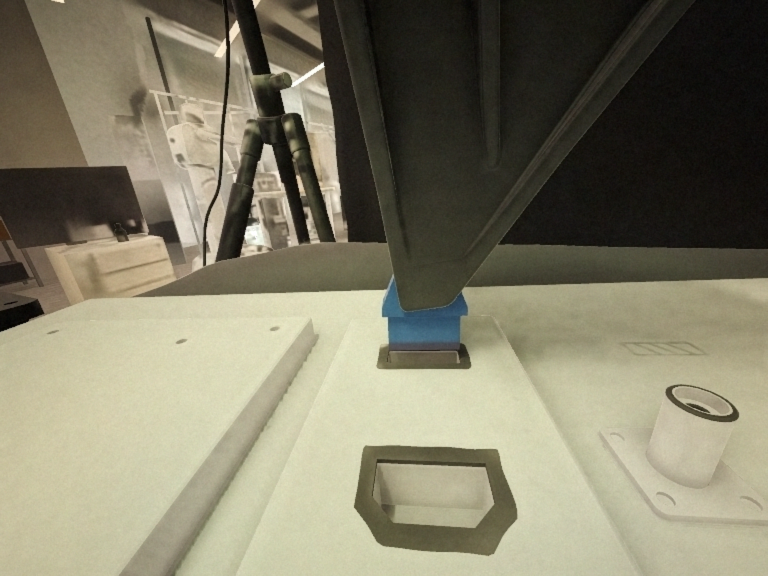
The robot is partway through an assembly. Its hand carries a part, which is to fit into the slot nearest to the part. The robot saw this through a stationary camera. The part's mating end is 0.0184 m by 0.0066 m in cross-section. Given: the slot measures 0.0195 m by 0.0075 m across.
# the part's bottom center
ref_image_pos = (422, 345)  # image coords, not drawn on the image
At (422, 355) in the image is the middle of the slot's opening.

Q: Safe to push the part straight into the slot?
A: No. Tilt the part's tail end 9° towards the camera, pivoting on its bottom. Roll it 4° clockwise, as seen from its tail end. Then push it straight in.

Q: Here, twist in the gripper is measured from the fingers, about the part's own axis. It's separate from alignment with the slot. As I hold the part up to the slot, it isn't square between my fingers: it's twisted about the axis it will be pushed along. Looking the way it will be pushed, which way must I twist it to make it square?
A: Clockwise

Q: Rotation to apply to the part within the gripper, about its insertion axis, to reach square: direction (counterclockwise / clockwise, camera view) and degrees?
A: clockwise, 5°

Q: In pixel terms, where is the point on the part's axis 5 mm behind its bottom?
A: (422, 327)

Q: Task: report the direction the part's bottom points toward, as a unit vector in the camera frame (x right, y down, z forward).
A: [0.03, 0.98, 0.20]

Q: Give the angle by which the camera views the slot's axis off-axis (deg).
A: 57°

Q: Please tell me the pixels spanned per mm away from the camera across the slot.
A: 2.1

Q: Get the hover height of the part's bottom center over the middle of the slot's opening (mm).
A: 3 mm

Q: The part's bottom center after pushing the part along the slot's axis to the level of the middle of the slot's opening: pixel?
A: (423, 355)

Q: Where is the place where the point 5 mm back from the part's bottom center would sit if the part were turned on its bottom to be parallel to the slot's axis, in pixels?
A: (422, 328)
